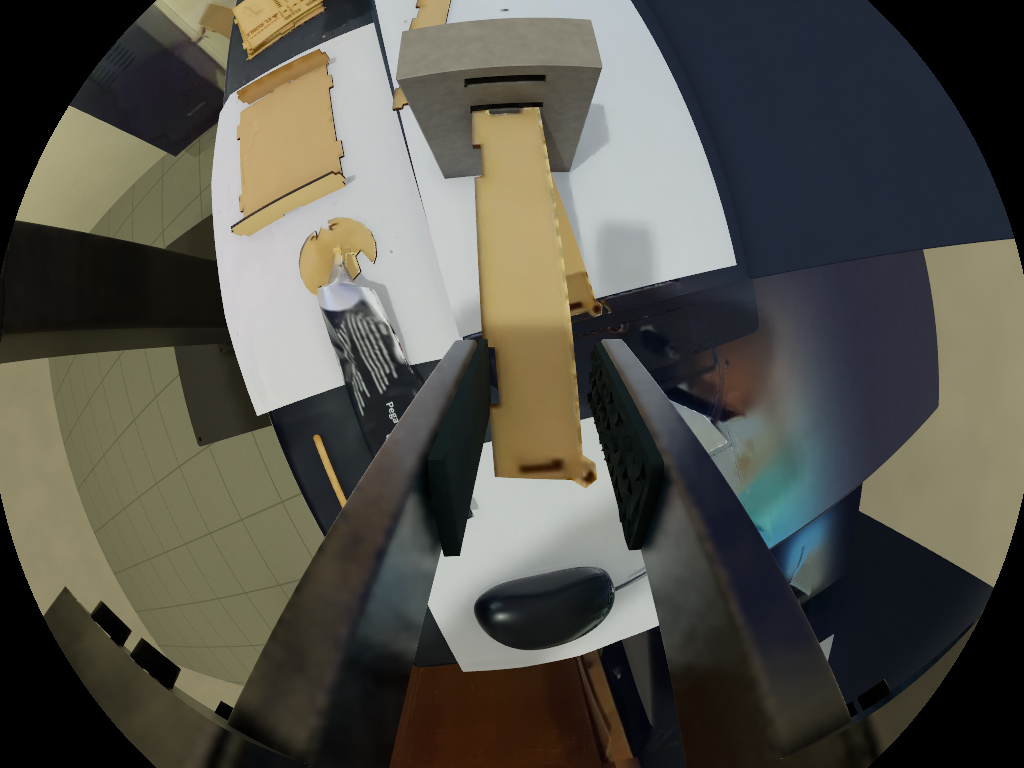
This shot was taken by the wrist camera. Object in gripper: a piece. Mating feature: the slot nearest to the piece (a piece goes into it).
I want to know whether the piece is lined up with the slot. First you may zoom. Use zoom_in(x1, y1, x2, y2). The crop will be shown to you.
zoom_in(330, 60, 630, 360)
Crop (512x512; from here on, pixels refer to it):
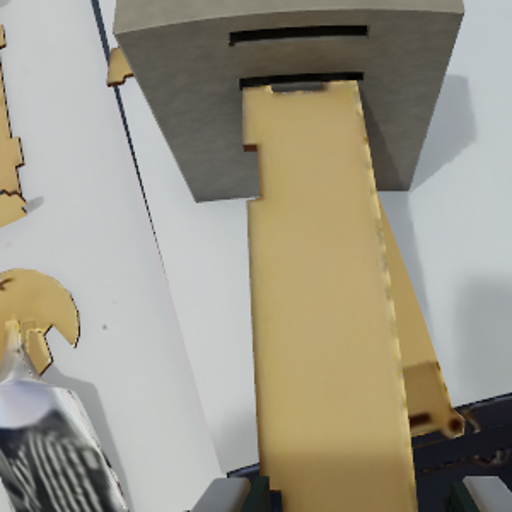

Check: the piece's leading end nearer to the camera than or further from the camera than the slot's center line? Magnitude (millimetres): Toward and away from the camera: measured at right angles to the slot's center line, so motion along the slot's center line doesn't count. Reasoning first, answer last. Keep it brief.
Leading end at x=300, y=86, slot at x=301, y=80
Gap along the axis ≈ 1.5 mm
Pushed straight in, it lands at x=299, y=81
Its miss has a component of 1.1 px further from the camera
Scale that way ≈ 2.48 px/mm
Offset = 1.1 / 2.48 = 0.4 mm
So: further, 0.4 mm

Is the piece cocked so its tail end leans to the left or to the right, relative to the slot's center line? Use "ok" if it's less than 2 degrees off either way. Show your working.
Leading end at x=300, y=86
50 mm back along its center line: x=315, y=263
If it were straight, that would be at x=311, y=286
The difference has a component of 5.7 px to the right
At about 5.27 px/mm, that's 5.7 / 5.27 = 1.1 mm
Its tail end leans asin(1.1 / 50) = 1° that way, so its leading end points to the left
So: ok

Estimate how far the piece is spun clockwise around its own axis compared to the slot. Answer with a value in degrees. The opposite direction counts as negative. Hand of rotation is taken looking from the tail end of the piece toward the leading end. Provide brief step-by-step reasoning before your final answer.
Across its leading end, its midline runs from x=243, y=91 to x=356, y=83
Matched to the slot, that would run from x=243, y=91 to x=356, y=83
So it's rolled about 0°
So: 0

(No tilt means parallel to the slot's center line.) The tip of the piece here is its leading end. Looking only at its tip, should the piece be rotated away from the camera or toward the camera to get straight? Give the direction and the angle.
Toward the camera, 12°
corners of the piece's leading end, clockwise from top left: x=243, y=87, x=356, y=79, x=356, y=87, x=244, y=95
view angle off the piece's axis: 41 degrees
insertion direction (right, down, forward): [-0.05, -0.99, -0.12]
